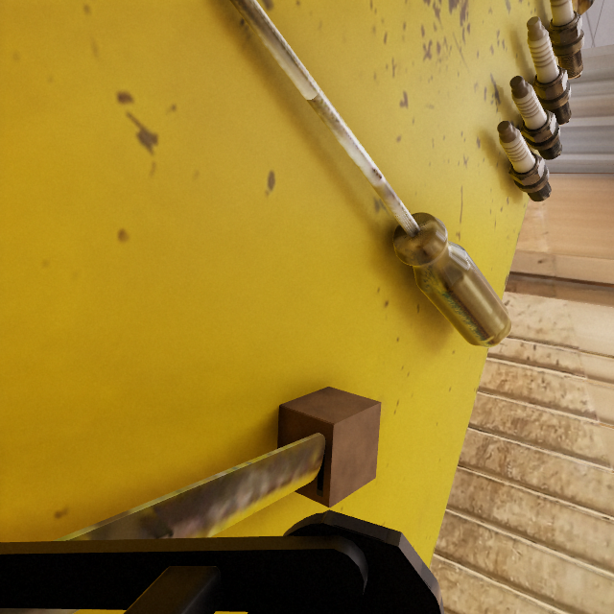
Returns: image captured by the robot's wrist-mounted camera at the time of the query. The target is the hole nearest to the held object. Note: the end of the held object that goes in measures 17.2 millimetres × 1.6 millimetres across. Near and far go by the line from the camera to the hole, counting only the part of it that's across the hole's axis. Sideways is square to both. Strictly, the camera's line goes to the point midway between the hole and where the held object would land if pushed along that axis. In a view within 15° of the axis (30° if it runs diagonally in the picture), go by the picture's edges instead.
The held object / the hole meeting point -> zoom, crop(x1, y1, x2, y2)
crop(140, 360, 350, 570)
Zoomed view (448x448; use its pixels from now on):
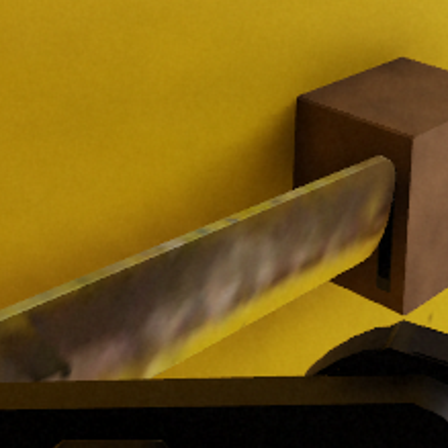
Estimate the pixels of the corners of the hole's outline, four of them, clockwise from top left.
(382, 175), (394, 180), (389, 280), (377, 275)
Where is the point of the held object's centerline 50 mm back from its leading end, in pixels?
(202, 287)
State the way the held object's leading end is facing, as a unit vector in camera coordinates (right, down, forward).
[0.50, 0.00, 0.86]
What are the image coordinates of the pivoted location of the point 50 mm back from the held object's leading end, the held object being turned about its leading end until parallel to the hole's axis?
(158, 319)
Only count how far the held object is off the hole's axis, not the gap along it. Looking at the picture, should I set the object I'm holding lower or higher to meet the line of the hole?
lower
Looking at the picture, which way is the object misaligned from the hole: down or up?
Up
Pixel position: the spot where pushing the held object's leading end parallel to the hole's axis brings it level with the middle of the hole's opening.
(392, 197)
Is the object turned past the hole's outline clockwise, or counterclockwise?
clockwise
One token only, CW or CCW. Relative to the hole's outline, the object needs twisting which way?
CCW
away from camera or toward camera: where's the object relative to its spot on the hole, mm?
toward camera, 4 mm
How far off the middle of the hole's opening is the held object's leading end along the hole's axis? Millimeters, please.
1 mm
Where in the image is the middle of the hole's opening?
(386, 228)
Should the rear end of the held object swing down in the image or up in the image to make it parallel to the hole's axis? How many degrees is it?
Down, 1°
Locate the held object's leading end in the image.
(388, 199)
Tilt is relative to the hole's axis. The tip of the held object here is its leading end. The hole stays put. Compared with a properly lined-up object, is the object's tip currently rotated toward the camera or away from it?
The tip is rotated 12° away from the camera.
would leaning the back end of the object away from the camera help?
yes
